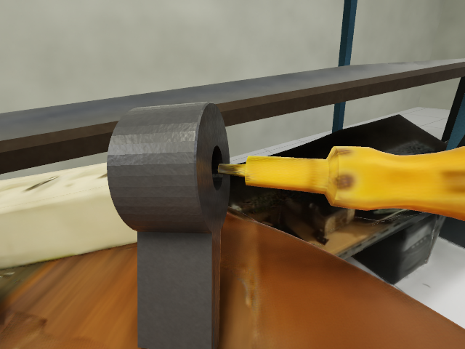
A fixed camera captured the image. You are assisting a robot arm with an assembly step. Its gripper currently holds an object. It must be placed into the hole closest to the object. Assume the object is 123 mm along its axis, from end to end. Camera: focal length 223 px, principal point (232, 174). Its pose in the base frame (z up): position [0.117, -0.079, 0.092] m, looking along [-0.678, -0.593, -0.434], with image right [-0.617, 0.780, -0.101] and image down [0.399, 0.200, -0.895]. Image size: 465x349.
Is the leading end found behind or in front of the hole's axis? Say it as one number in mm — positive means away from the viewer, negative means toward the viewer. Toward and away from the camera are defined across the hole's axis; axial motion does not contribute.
-0.2
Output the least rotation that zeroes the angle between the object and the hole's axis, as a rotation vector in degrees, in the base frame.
[3, 1, 5]
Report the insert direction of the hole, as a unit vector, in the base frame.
[0.49, -0.87, 0.00]
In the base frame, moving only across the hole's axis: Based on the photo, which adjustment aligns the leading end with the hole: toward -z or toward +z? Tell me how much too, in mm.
+z, 0.1 mm
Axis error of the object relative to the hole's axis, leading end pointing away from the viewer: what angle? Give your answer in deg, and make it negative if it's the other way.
+3
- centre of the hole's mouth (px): (217, 168)
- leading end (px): (219, 168)
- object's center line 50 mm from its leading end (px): (363, 177)
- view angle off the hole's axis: 76°
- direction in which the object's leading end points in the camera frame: [-0.97, -0.06, 0.24]
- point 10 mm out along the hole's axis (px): (243, 167)
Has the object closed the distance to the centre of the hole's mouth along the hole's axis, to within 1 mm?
yes
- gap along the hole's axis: 0.6 mm
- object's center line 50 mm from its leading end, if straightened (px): (361, 165)
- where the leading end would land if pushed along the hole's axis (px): (217, 169)
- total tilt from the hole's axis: 6°
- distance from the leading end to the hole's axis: 0.3 mm
